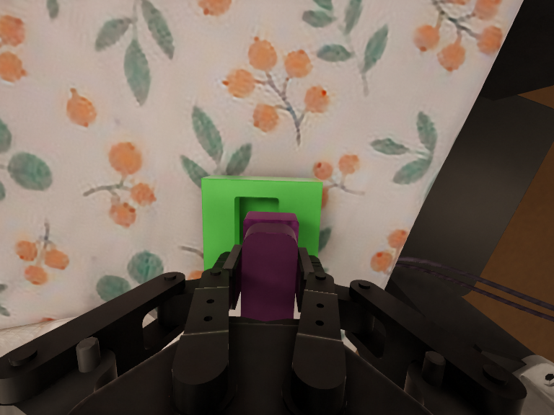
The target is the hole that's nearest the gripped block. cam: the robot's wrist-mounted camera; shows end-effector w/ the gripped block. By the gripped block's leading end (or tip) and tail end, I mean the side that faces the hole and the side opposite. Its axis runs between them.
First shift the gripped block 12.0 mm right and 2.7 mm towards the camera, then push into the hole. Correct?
No. That move goes the wrong way. Move the gripped block 12.0 mm left and 2.7 mm towards the camera. Then guide it straight in.
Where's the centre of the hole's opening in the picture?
(256, 239)
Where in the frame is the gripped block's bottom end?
(269, 258)
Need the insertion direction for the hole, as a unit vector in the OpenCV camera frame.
[0.01, -0.20, 0.98]
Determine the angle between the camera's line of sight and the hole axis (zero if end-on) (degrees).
20
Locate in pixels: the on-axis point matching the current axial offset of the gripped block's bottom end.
(252, 251)
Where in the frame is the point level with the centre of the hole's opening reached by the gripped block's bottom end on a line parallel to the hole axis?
(271, 245)
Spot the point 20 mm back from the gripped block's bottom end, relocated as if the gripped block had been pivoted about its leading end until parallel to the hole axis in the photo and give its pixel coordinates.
(268, 272)
